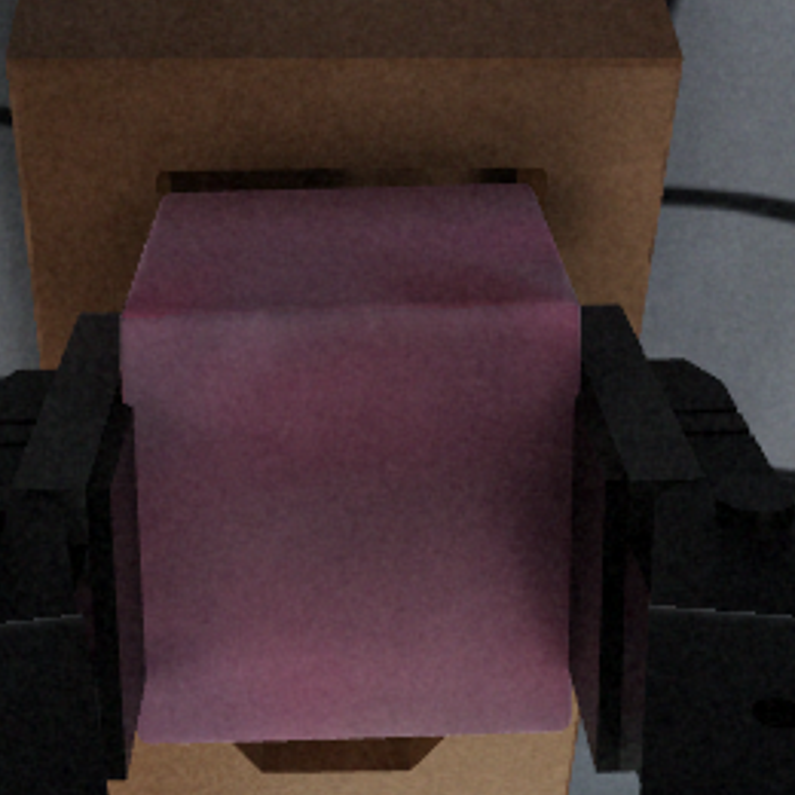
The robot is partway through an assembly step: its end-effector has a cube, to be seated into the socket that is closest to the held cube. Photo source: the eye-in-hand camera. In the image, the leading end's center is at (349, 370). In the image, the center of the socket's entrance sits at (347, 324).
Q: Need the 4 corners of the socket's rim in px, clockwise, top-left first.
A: (152, 168), (549, 167), (517, 460), (169, 463)

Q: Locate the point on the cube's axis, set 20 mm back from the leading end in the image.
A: (354, 457)

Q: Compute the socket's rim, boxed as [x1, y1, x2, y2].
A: [152, 167, 549, 463]

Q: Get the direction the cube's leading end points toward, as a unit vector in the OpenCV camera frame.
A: [-0.01, -0.28, 0.96]

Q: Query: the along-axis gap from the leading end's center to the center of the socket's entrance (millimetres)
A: 8

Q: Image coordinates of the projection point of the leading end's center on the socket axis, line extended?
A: (350, 384)

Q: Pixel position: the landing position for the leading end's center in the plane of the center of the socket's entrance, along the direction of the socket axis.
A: (347, 310)

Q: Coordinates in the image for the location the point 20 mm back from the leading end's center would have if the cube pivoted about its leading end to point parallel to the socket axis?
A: (357, 534)

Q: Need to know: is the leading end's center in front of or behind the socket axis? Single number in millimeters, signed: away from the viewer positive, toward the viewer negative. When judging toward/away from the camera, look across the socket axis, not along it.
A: -2

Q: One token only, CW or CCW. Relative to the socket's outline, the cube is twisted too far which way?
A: CCW

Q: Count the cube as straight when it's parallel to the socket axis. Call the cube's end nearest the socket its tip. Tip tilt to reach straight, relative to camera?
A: 22° toward the camera.
